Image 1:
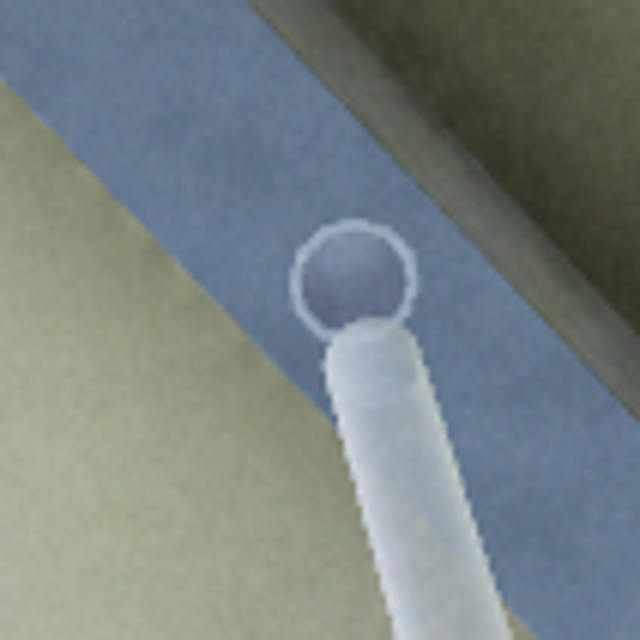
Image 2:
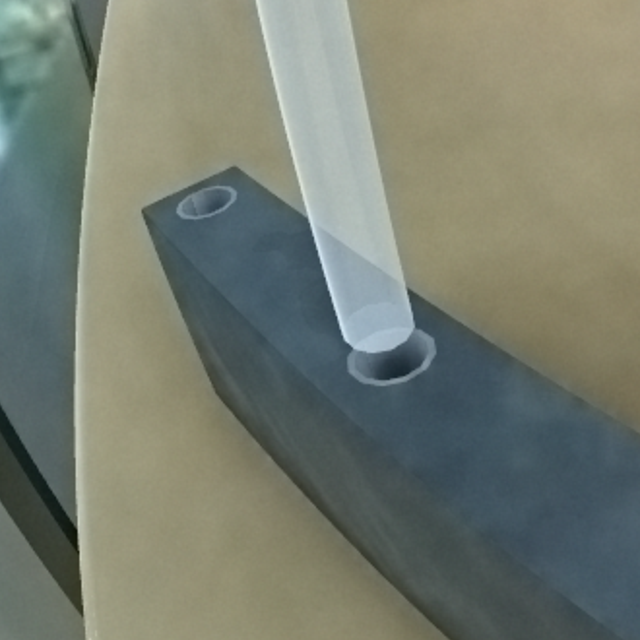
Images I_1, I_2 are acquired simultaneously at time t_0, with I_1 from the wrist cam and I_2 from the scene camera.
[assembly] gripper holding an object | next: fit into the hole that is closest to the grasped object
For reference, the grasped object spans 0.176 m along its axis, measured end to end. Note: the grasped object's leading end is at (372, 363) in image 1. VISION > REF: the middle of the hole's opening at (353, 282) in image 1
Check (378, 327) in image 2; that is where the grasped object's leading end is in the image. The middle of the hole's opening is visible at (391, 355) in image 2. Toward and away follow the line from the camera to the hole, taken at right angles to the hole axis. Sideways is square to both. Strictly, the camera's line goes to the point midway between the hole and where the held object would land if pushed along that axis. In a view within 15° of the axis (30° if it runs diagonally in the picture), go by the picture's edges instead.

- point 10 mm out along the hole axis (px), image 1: (361, 328)
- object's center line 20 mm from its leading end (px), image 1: (411, 496)
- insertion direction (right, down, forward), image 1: [0.07, -0.43, 0.90]
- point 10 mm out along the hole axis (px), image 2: (362, 260)
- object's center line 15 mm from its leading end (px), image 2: (339, 173)
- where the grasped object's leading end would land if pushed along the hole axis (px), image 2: (395, 380)
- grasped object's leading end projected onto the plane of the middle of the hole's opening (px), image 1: (367, 336)
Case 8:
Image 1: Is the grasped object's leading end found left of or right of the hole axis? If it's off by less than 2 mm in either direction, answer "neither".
neither
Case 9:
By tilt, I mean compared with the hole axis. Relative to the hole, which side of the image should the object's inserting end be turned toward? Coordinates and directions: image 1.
Right
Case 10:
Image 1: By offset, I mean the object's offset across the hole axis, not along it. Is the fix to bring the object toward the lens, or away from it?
Toward the lens, 4 mm.
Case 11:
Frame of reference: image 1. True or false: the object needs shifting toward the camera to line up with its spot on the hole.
True
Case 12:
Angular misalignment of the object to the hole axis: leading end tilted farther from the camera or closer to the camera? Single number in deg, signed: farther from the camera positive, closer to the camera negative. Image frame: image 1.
-6.2
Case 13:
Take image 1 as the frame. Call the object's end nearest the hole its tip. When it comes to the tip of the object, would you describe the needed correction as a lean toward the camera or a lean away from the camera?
Away
